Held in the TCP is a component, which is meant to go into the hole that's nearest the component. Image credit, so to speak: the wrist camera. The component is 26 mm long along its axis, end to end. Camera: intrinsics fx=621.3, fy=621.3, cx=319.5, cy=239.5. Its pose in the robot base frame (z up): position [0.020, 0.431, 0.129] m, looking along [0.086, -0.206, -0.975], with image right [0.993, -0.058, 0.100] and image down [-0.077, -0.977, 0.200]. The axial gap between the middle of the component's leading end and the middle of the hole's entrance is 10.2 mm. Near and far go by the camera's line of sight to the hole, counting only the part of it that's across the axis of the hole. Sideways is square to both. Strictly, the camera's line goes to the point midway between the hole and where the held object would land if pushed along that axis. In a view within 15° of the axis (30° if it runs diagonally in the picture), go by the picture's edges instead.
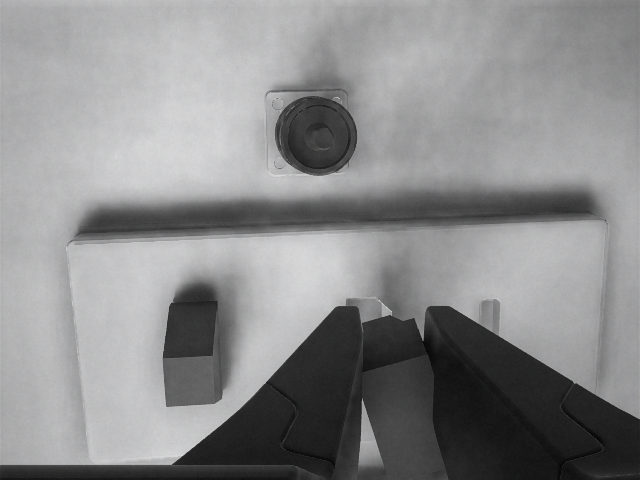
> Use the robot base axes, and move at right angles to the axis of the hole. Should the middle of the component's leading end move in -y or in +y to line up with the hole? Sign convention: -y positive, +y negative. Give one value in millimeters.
0.0
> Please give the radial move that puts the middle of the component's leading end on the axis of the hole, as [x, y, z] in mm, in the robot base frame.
[-3.2, 0.0, 0.0]
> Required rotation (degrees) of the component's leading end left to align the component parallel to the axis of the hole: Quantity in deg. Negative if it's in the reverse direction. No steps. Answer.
7
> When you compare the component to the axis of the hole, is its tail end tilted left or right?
Left
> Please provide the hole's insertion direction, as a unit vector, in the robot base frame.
[0.00, 0.00, -1.00]
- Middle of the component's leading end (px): (392, 353)
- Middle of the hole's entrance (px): (367, 337)
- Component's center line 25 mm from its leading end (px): (407, 417)
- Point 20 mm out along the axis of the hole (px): (386, 375)
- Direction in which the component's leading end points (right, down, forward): [0.01, -0.24, 0.97]
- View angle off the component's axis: 25 deg
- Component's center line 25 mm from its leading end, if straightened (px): (424, 411)
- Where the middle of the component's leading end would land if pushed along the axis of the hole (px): (382, 336)
